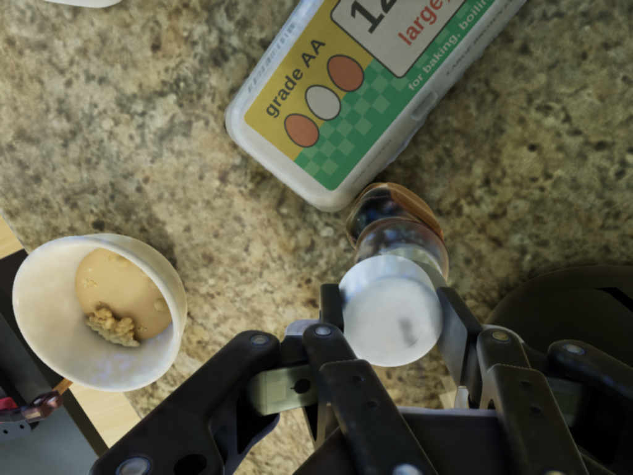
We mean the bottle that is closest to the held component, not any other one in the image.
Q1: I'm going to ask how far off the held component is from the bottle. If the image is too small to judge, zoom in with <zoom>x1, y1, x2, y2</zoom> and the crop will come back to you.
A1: <zoom>250, 130, 510, 390</zoom>
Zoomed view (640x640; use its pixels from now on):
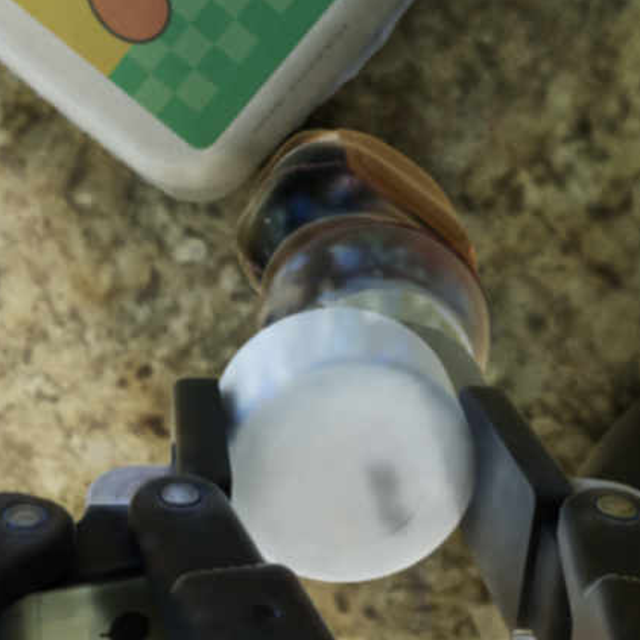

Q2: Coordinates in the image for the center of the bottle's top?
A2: (390, 409)

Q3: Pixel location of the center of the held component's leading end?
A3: (332, 419)

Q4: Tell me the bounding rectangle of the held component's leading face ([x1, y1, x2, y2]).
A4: [211, 306, 454, 524]

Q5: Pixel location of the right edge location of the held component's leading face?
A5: (453, 397)

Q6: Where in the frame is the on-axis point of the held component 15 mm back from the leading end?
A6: (344, 463)

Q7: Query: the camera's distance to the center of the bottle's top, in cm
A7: 19.6 cm

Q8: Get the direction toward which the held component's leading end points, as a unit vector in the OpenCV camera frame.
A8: [0.03, -0.31, 0.95]

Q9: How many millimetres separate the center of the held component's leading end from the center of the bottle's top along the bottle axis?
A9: 15.9 mm

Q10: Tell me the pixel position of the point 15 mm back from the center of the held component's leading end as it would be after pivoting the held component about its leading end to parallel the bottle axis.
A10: (337, 464)

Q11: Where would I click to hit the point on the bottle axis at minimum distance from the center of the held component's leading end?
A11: (400, 451)

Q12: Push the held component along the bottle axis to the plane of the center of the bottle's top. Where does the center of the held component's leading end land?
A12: (327, 379)

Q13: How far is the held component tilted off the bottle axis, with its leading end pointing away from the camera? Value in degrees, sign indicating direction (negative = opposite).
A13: 0

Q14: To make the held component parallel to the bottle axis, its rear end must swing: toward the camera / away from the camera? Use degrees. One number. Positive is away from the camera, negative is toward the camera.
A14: 0

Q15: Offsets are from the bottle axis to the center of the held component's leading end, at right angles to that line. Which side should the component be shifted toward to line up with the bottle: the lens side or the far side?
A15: the far side

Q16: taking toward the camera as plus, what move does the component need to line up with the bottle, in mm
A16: -7.9 mm

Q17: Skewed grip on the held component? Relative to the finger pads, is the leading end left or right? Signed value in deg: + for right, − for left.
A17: 1

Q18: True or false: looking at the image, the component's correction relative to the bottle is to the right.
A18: True

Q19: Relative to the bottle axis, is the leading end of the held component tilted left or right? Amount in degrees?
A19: left, 4°
